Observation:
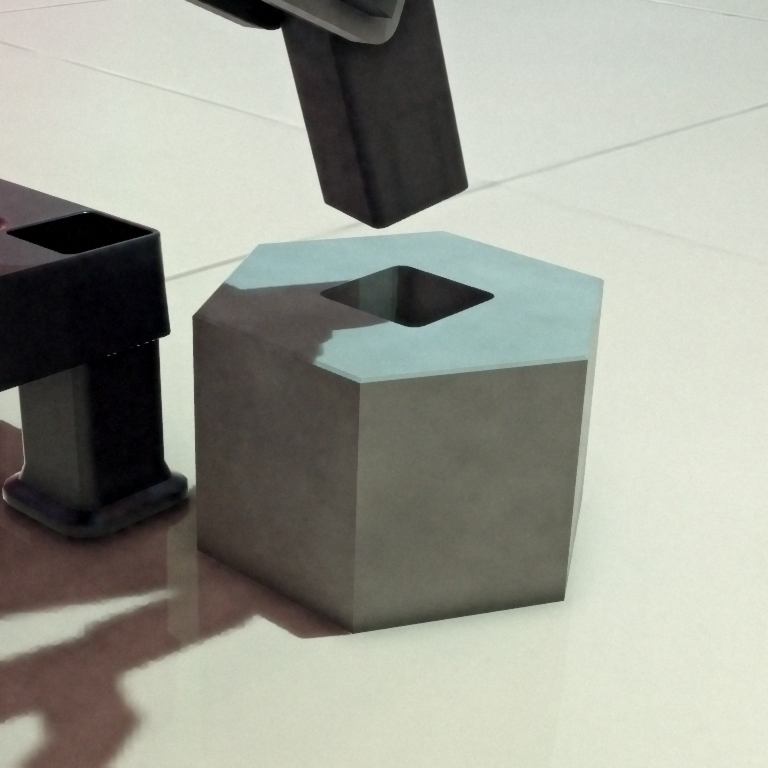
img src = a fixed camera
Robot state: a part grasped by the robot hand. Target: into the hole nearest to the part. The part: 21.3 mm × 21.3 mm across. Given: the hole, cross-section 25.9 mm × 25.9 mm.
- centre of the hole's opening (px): (407, 294)
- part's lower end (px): (395, 195)
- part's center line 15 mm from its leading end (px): (379, 121)
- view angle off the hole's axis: 69°
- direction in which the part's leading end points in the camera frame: [0.20, 0.84, 0.51]
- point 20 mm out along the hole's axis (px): (411, 196)
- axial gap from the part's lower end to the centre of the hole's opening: 21.2 mm
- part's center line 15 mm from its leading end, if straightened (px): (398, 116)
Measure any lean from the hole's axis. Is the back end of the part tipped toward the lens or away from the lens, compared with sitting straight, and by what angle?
Toward the lens, 8°
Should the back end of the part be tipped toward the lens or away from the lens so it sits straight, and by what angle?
Away from the lens, 8°
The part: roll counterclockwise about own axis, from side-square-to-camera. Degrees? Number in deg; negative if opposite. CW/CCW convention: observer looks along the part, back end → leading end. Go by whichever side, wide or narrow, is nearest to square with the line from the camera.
28
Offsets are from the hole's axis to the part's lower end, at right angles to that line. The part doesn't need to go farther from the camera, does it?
Yes, it does.
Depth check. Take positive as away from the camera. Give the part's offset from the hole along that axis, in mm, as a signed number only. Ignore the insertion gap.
-3.5
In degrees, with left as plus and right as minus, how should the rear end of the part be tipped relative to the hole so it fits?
-13°
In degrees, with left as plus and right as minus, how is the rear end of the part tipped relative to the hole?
+13°
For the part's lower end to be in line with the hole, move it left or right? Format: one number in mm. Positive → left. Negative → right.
-3.0
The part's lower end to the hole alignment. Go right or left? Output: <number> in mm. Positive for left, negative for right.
-3.0
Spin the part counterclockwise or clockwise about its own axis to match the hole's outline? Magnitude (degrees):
16° counterclockwise
